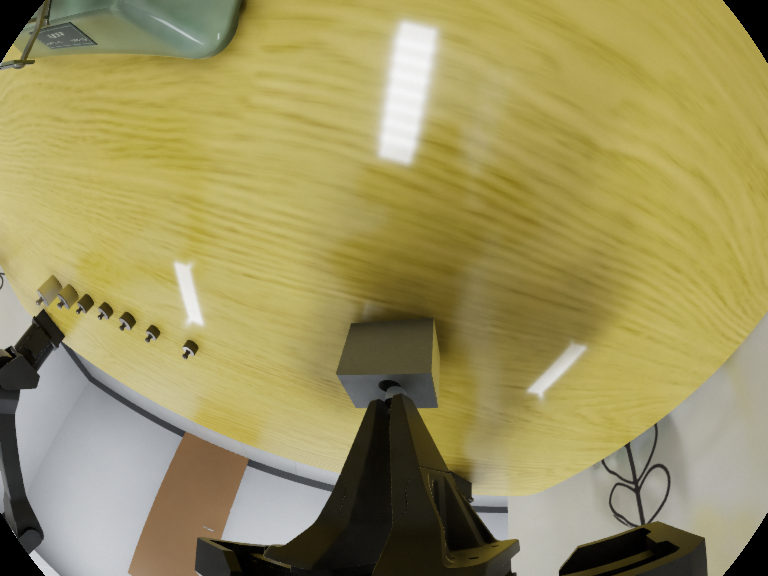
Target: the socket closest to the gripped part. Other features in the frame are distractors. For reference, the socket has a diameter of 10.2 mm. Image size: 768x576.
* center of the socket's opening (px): (389, 386)
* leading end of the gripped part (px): (396, 391)
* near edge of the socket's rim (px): (390, 380)
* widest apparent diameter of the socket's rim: 23 px
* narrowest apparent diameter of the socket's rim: 12 px
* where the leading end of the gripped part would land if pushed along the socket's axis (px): (397, 388)
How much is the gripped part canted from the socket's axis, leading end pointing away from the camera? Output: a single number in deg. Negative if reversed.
8
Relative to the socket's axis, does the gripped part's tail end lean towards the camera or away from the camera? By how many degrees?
8° towards
